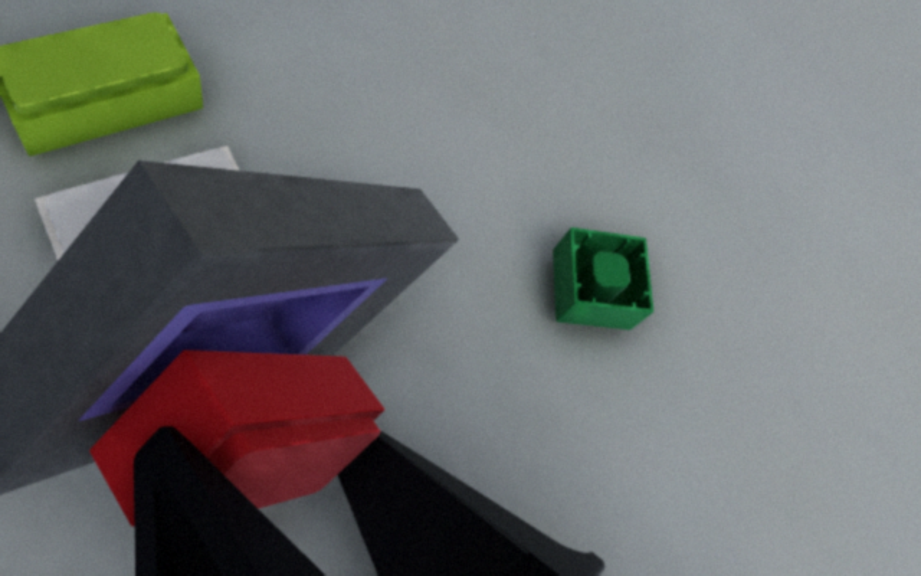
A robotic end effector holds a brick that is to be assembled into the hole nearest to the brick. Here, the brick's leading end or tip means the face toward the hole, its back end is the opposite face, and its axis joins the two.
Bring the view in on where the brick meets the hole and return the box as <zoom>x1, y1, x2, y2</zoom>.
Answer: <zoom>0, 6, 570, 576</zoom>
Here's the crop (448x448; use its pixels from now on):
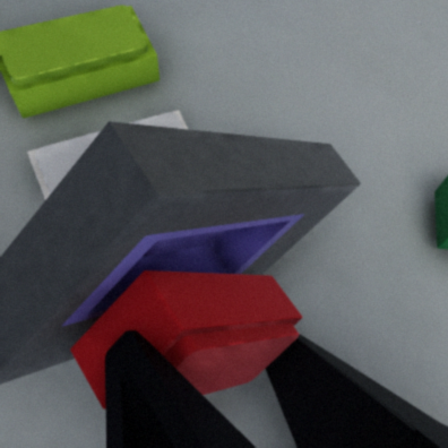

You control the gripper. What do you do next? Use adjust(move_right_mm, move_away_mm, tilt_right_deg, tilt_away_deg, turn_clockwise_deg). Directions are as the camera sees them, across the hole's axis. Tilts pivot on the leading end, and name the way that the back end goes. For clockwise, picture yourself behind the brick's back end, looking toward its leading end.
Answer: adjust(11.6, -5.6, 0, 9, -8)

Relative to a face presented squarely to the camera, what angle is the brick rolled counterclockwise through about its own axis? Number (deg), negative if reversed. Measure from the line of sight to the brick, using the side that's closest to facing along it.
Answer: 32

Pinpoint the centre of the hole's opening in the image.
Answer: (202, 261)

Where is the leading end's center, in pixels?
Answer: (185, 307)

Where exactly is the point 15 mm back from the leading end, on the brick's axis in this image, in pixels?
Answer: (211, 345)

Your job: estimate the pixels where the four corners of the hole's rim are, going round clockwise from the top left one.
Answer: (157, 240), (290, 220), (232, 274), (87, 314)

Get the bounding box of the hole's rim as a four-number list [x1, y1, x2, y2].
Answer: [87, 220, 290, 314]

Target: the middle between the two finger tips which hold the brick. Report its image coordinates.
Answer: (203, 332)

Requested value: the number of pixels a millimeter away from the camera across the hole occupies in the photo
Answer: 0.9

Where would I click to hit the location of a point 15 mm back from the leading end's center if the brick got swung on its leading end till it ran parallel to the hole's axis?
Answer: (212, 347)

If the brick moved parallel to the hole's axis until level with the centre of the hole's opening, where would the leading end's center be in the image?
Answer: (172, 286)

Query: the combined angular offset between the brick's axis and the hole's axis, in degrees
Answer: 9
